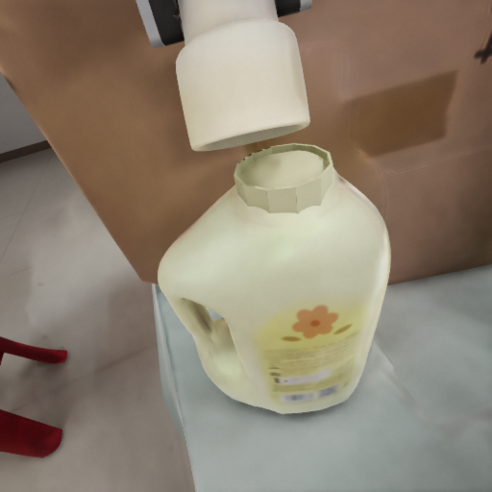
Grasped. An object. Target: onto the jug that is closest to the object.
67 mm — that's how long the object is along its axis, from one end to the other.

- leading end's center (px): (250,139)
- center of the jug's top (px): (281,163)
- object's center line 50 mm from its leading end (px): (228,18)
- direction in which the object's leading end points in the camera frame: [0.20, 0.94, 0.29]
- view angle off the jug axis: 64.5°
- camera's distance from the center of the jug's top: 14.6 cm
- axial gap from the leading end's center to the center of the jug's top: 15.6 mm
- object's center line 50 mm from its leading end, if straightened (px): (227,3)
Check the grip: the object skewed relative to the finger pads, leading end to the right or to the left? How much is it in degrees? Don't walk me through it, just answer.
left, 0.2°
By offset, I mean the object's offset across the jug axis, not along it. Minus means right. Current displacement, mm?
14.0 mm
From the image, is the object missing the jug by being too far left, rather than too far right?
Yes
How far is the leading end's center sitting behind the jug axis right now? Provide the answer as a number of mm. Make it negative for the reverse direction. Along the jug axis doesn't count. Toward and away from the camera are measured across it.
-0.5
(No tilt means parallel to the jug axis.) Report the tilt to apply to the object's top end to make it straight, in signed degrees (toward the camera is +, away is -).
+24.4°
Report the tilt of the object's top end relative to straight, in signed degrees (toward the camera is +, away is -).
-24.4°
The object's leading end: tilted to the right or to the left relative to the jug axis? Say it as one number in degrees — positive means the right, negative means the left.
2.0
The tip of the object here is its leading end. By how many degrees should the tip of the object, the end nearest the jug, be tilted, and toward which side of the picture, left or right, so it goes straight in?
2.0° to the left
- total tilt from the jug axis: 24.4°
